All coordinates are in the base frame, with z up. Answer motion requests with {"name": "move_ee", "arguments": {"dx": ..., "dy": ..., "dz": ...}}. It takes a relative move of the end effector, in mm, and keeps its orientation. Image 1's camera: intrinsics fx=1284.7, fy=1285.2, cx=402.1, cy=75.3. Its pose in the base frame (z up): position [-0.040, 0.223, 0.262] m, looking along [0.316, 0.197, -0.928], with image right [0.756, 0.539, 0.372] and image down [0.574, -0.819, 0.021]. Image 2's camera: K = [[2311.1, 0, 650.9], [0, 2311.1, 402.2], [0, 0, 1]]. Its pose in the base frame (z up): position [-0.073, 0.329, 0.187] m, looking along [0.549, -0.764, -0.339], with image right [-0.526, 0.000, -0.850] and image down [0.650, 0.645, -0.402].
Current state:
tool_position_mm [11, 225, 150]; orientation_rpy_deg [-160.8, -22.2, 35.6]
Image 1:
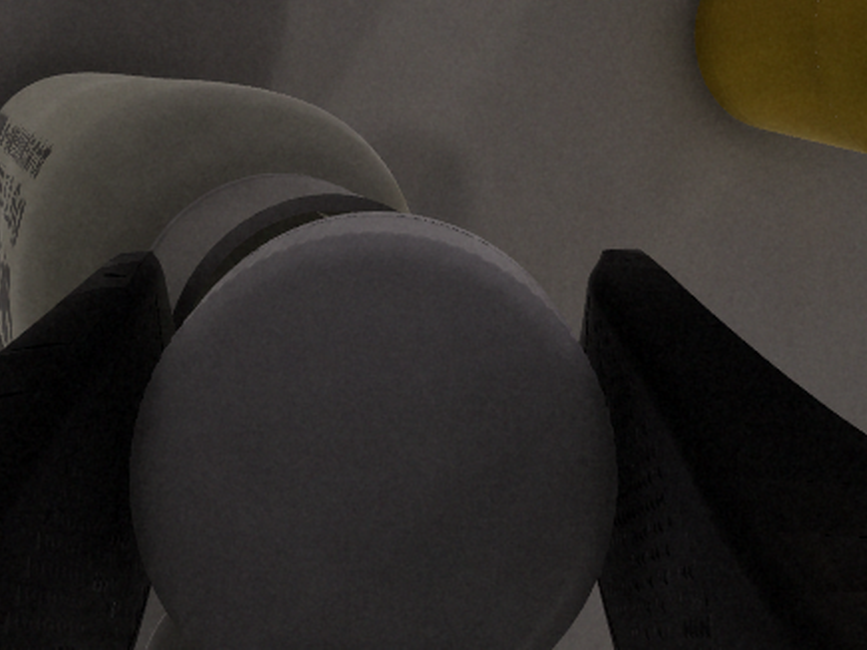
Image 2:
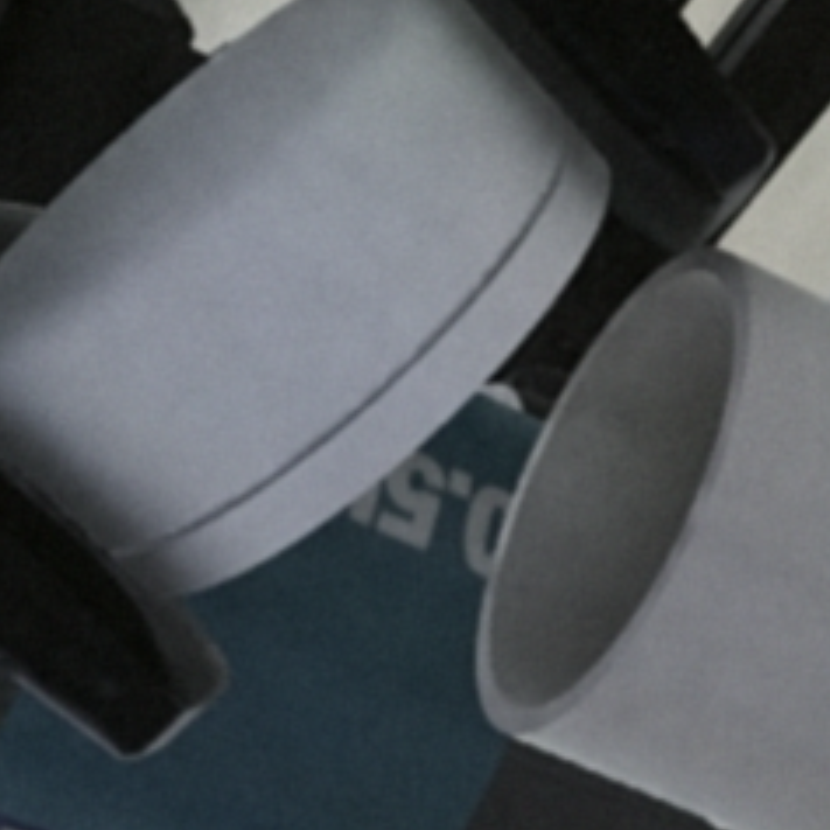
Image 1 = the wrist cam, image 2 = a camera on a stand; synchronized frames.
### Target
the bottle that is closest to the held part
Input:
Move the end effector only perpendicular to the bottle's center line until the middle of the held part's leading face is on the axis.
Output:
{"name": "move_ee", "arguments": {"dx": -1, "dy": 2, "dz": 0}}
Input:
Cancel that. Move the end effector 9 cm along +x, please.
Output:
{"name": "move_ee", "arguments": {"dx": 90, "dy": 0, "dz": 0}}
